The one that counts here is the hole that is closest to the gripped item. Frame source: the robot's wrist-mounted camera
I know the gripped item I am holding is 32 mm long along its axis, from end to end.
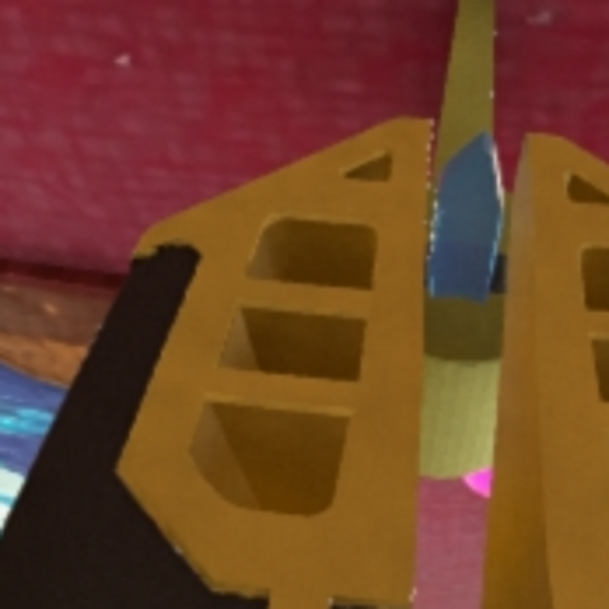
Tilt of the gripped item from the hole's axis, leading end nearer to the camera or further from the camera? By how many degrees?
Further, 2°
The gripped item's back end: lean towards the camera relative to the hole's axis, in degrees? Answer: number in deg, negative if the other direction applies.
2
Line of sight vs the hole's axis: 35°
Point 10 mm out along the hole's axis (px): (466, 224)
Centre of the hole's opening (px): (460, 264)
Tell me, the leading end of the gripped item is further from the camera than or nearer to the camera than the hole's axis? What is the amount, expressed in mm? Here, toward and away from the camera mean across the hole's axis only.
Nearer, 9 mm
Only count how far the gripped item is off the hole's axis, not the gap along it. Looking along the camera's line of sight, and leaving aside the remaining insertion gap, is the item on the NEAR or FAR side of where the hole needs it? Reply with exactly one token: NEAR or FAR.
NEAR
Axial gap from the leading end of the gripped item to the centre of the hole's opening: 7 mm
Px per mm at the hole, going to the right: 6.7
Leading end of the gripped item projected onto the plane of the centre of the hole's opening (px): (454, 316)
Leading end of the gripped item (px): (458, 291)
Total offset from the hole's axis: 9 mm
